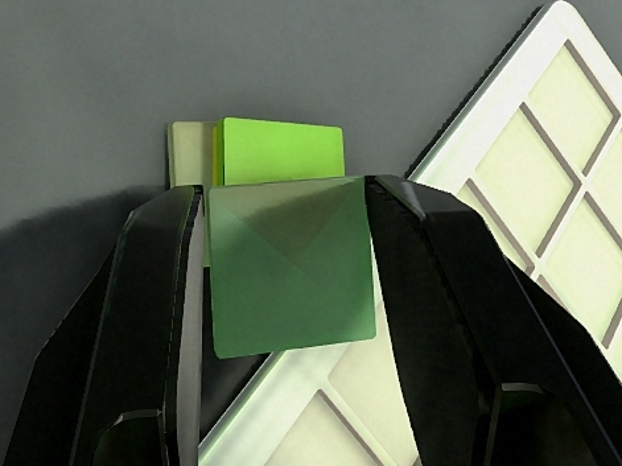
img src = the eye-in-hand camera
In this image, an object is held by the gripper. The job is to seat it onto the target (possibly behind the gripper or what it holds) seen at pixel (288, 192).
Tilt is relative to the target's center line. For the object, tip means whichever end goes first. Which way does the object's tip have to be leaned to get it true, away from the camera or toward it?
Toward
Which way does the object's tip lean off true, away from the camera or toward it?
Away
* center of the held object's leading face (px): (289, 261)
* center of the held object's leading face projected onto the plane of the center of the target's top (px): (263, 261)
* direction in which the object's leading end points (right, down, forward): [-0.20, 0.05, 0.98]
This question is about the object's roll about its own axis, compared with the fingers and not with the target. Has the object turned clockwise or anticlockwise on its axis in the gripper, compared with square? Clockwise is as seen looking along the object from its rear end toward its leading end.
anticlockwise
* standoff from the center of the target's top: 9 mm
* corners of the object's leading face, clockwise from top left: (205, 186), (360, 174), (370, 332), (213, 352)
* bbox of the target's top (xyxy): [222, 115, 351, 269]
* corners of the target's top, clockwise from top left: (222, 115), (343, 126), (351, 265), (224, 269)
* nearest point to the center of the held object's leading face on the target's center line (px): (315, 187)
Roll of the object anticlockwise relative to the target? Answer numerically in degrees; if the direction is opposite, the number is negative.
+6.2
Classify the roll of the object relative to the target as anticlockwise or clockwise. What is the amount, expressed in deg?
anticlockwise, 6.2°
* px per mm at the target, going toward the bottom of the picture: 5.4
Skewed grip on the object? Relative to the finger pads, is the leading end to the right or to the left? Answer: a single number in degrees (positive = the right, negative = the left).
-10.0
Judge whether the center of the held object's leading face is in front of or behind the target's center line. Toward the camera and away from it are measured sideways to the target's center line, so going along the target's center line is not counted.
in front
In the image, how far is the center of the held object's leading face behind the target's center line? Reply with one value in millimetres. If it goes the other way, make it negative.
-7
